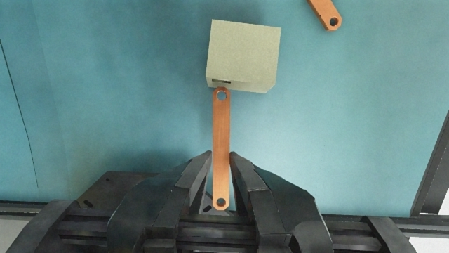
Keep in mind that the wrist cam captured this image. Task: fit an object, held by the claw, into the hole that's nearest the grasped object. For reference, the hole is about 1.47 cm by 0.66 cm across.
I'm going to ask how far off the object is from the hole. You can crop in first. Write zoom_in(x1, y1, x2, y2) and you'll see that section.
zoom_in(160, 60, 260, 160)
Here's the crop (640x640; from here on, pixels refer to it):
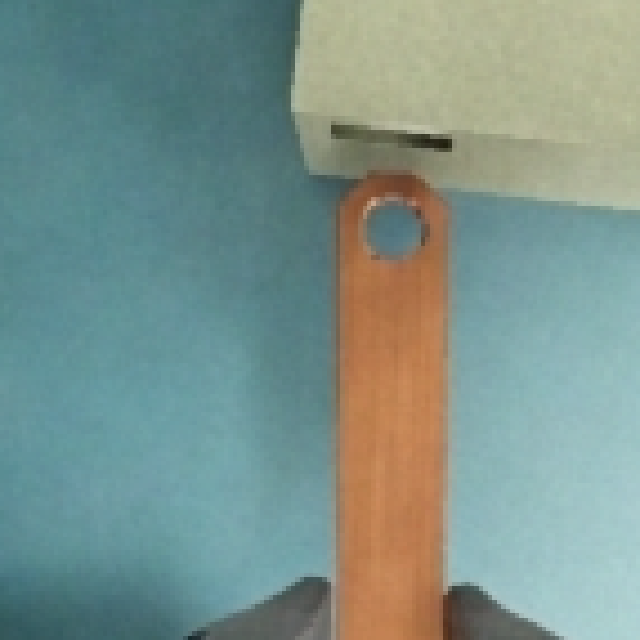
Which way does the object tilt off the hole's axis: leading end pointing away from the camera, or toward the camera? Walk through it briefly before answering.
If it were straight, the object would be seen about 77° from end-on
It's seen about 85° from end-on
Its rear end leans 85 - 77 = 8° away from the camera, so its leading end points toward the camera
Final answer: toward
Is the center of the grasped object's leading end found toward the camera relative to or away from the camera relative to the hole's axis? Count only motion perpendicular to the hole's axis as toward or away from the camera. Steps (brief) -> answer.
Leading end at (393, 174), hole at (392, 137)
Gap along the axis ≈ 2.4 mm
Pushed straight in, it lands at (395, 155)
Its miss has a component of 17.2 px away from the camera
Scale that way ≈ 2.09 px/mm
Offset = 17.2 / 2.09 = 8.2 mm
Final answer: away
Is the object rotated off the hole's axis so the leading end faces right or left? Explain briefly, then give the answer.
Leading end at (393, 174)
50 mm back along its center line: (390, 560)
If it were straight, that would be at (349, 567)
The difference has a component of 41.7 px right
At about 7.78 px/mm, that's 41.7 / 7.78 = 5.4 mm
Its rear end leans asin(5.4 / 50) = 6° that way, so its leading end points left
Final answer: left
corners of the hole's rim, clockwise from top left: (330, 122), (454, 137), (451, 151), (332, 138)
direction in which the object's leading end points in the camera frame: [0.01, -0.99, -0.12]
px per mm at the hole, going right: 8.3
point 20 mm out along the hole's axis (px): (373, 302)
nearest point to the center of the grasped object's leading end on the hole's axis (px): (389, 157)
